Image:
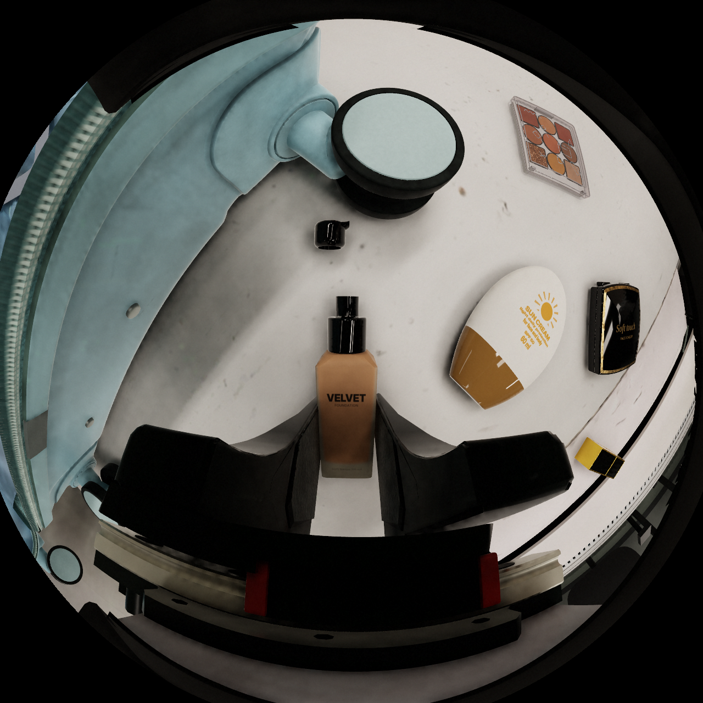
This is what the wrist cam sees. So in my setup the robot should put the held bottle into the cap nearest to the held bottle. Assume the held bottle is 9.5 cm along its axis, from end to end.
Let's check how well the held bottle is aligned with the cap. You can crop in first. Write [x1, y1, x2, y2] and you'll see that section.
[240, 210, 420, 390]
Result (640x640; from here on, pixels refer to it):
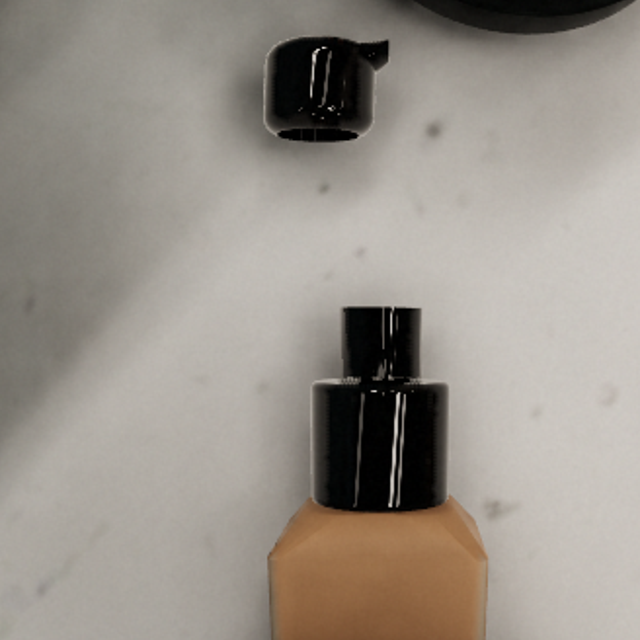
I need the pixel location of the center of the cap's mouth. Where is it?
(317, 134)
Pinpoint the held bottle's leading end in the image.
(381, 307)
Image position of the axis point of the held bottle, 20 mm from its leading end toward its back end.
(380, 452)
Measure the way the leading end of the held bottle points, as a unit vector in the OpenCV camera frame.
[0.00, -0.98, -0.19]
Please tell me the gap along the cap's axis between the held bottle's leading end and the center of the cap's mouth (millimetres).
23.6
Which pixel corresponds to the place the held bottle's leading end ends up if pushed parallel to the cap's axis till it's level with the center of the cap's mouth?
(385, 138)
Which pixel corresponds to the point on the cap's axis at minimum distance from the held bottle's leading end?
(313, 306)
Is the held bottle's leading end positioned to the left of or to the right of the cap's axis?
right
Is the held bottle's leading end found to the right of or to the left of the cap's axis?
right
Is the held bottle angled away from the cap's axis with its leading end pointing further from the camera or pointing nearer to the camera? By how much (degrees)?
2° further
